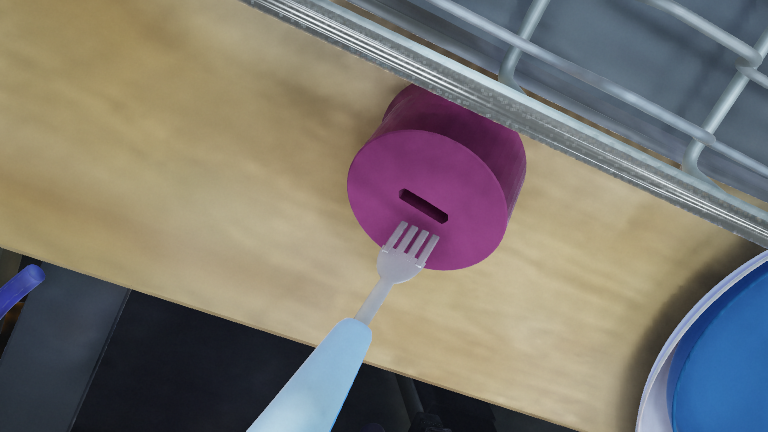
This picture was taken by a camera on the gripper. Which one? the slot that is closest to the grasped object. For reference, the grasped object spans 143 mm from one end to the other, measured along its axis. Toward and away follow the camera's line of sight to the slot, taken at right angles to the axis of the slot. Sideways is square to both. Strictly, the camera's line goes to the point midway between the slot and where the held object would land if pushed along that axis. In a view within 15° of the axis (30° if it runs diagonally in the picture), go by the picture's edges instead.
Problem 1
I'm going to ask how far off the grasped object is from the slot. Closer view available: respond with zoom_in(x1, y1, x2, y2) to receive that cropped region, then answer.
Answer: zoom_in(310, 130, 550, 370)
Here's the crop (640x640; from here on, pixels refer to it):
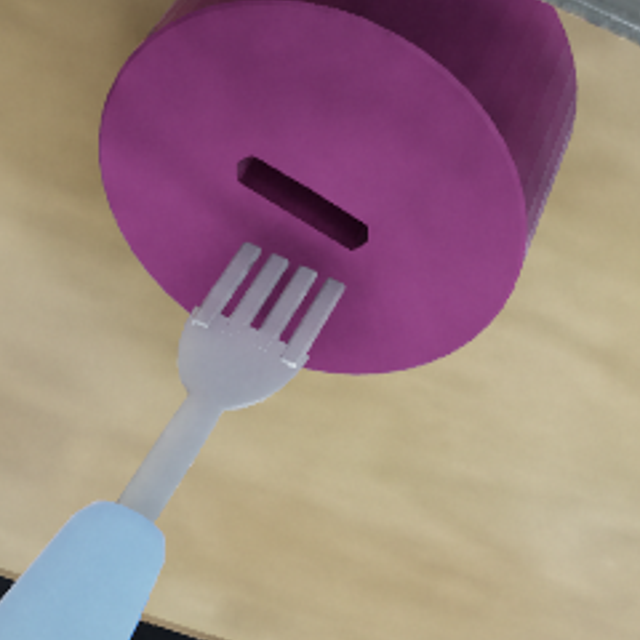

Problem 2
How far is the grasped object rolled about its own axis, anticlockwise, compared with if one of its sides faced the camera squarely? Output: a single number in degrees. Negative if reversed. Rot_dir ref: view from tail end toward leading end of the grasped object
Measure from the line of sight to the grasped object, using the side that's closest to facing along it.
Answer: 13.1

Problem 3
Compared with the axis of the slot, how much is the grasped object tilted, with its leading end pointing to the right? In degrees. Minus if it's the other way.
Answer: 2.2

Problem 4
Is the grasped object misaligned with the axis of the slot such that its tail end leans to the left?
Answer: Yes

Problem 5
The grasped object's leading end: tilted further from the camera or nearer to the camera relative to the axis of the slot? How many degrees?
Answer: 5.0° nearer

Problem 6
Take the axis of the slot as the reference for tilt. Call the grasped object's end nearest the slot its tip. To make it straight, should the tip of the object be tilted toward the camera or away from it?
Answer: The tip should be tilted 5.0° away from the camera.

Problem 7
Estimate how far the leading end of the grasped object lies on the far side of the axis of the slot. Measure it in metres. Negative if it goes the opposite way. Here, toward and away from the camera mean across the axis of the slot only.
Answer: 0.0096

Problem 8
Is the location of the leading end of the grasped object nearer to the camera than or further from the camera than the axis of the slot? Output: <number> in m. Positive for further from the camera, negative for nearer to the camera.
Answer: 0.0096
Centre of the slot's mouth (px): (301, 202)
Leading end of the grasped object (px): (294, 263)
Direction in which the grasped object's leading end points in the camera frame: [0.43, -0.60, 0.67]
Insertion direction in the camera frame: [0.37, -0.57, 0.74]
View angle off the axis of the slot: 39.8°
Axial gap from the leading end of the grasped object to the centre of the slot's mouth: 0.0024 m
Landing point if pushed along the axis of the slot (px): (299, 255)
